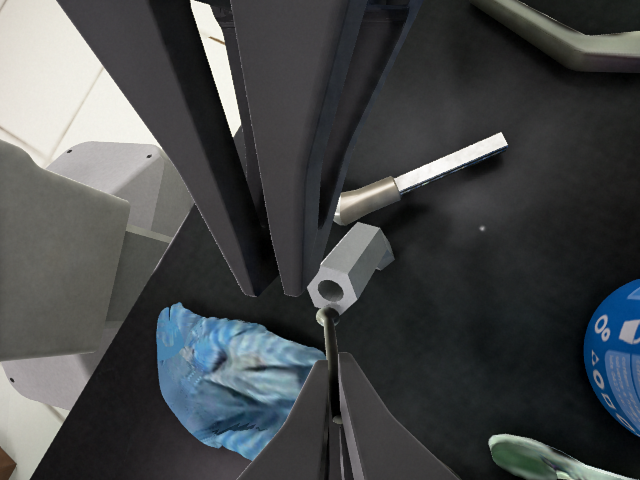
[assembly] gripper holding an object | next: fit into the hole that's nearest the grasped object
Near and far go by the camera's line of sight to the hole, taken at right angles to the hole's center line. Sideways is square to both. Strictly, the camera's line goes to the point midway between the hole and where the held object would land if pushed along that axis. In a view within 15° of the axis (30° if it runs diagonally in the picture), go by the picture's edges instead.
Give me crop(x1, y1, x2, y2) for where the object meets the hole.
crop(240, 260, 370, 390)
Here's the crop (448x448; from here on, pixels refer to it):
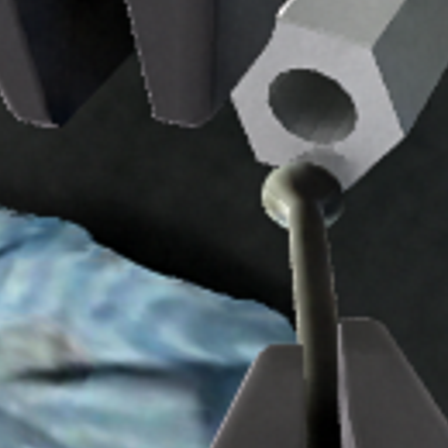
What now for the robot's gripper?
Tilt the object's tail end 17 degrees left and 14 degrees to the far side, pivoting on its leading end. Move the object 4 mm left and 7 mm to the near side. Then push it straight in.
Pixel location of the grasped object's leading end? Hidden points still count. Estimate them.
[303, 192]
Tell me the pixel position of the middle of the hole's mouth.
[312, 106]
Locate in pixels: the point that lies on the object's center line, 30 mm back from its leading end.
[311, 385]
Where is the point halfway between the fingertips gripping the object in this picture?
[320, 396]
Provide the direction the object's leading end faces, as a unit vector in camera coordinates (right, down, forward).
[0.00, -0.34, 0.94]
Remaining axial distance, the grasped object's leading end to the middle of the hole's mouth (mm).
3 mm
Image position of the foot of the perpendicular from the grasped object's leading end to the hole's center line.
[302, 120]
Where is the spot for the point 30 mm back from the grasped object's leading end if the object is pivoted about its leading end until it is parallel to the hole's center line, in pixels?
[174, 387]
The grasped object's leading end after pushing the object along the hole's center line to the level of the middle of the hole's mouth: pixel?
[313, 177]
